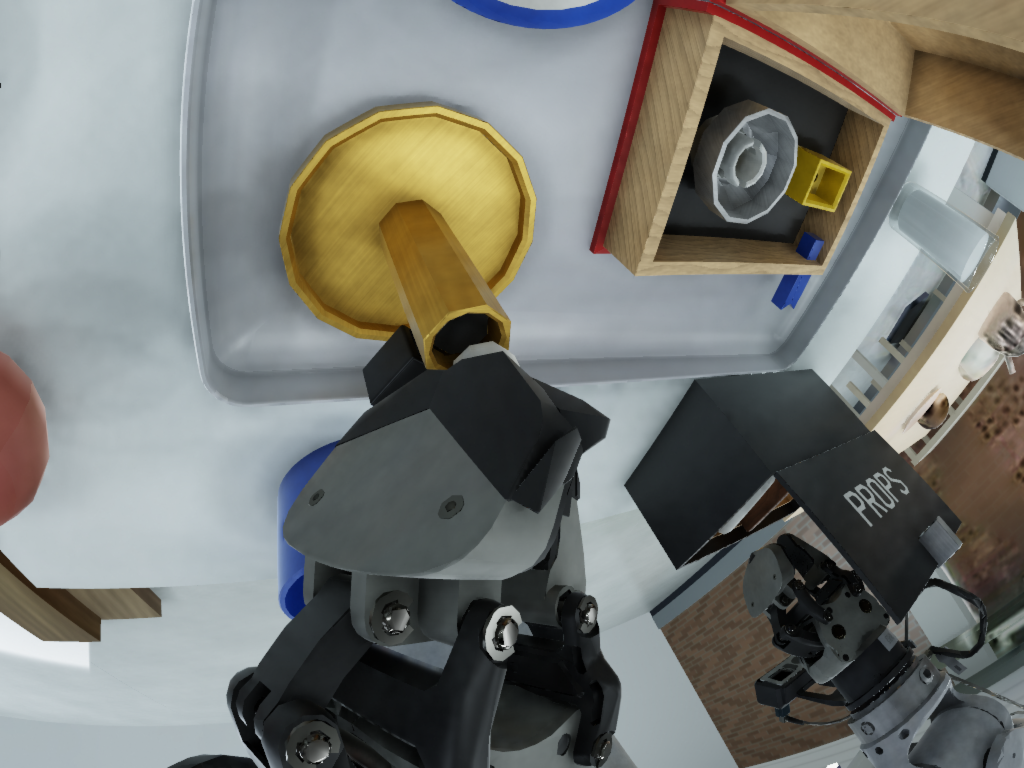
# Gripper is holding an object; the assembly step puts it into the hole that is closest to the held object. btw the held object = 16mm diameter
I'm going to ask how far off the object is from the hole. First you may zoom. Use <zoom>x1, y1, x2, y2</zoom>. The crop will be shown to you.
<zoom>400, 290, 570, 460</zoom>
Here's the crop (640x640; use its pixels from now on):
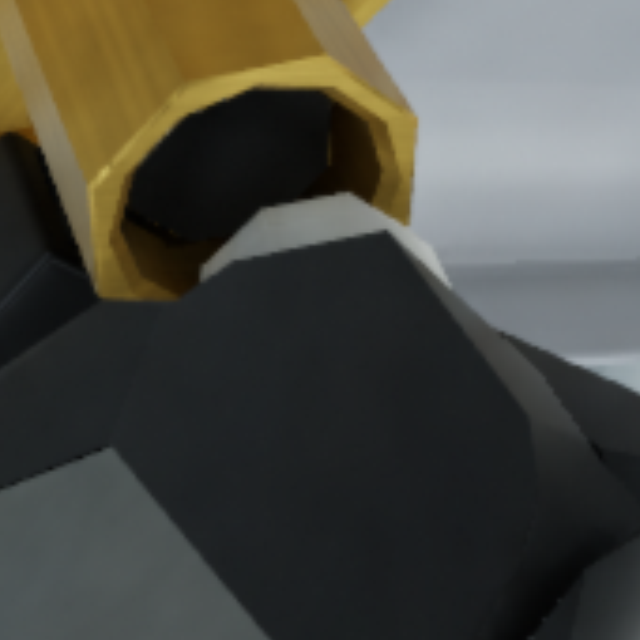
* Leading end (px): [302, 274]
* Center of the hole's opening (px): [258, 208]
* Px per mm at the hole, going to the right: 14.8
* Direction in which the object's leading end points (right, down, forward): [-0.33, -0.71, 0.62]
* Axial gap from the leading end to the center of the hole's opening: 3.2 mm
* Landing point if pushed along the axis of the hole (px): [287, 244]
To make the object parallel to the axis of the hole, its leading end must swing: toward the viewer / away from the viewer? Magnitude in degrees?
Away, 2°
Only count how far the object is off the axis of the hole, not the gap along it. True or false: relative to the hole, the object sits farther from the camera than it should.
True
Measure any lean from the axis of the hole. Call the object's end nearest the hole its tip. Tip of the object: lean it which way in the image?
Left
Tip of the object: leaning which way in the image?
Right
